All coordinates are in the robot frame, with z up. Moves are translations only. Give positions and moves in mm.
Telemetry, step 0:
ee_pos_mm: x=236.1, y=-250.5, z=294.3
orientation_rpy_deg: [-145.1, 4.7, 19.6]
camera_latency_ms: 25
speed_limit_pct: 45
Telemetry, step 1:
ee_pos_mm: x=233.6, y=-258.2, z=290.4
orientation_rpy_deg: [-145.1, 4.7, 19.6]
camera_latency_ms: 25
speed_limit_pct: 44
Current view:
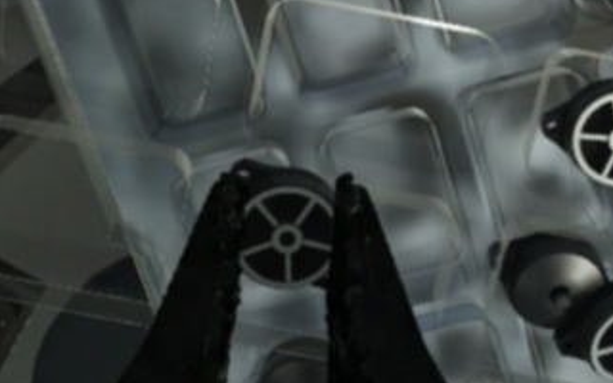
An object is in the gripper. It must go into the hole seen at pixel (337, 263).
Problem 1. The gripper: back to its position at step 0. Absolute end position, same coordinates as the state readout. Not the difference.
x=236.1, y=-250.5, z=294.3

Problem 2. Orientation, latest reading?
[-145.1, 4.7, 19.6]

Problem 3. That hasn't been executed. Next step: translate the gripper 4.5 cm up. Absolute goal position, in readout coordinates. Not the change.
x=233.6, y=-258.2, z=335.4
